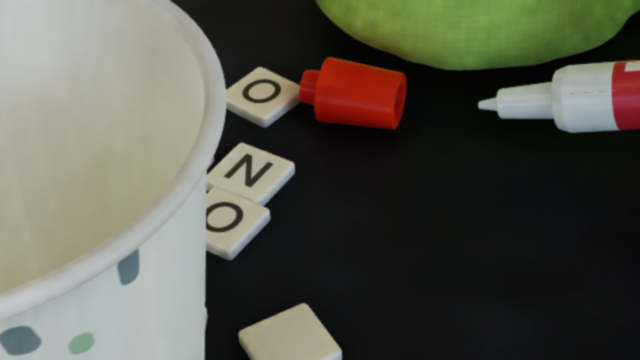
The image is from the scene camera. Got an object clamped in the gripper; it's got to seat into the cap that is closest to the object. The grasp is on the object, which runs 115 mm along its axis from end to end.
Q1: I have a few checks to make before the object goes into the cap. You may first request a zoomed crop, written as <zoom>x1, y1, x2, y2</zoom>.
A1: <zoom>340, 0, 640, 300</zoom>
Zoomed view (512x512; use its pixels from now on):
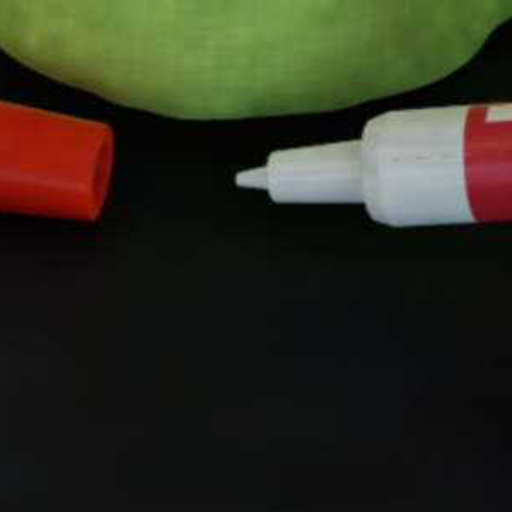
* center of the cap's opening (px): (101, 173)
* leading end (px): (237, 179)
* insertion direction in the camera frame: [-0.95, -0.17, 0.25]
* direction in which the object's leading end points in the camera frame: [-0.90, 0.04, 0.43]
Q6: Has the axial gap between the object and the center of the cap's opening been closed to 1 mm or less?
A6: no
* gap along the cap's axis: 22.7 mm
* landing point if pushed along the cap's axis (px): (100, 157)
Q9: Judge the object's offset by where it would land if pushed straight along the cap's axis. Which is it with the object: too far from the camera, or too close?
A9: Too close to the camera, 2.6 mm.
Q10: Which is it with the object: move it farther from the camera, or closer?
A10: Move it farther from the camera, 2.6 mm.
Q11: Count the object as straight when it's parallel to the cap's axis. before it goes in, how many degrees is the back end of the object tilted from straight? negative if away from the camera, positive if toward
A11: +10°
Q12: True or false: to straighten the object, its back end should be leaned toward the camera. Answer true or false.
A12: false
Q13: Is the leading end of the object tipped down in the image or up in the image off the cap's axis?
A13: down
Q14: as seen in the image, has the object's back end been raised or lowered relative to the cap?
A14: it's been raised.
